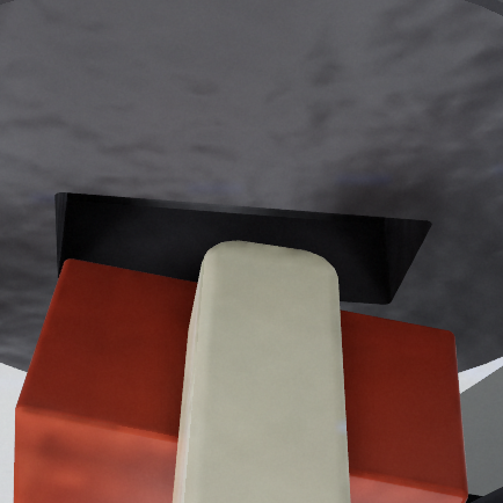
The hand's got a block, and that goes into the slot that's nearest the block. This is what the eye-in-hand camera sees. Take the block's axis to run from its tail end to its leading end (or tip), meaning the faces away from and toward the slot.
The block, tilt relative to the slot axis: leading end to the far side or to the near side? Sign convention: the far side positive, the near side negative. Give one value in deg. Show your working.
If it were straight, the block would be seen about 65° from end-on
It's seen about 48° from end-on
Its tail end leans 65 - 48 = 17° to the near side, so its leading end points to the far side
Answer: 17

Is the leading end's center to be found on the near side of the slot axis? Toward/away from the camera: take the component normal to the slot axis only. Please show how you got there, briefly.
Leading end at (245, 354), slot at (235, 252)
Gap along the axis ≈ 19.5 mm
Pushed straight in, it lands at (245, 248)
Its miss has a component of 4.7 px to the near side
Scale that way ≈ 2.99 px/mm
Offset = 4.7 / 2.99 = 1.6 mm
Answer: Yes
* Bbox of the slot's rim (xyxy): [55, 191, 435, 304]
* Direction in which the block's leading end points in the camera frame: [0.13, -0.62, 0.78]
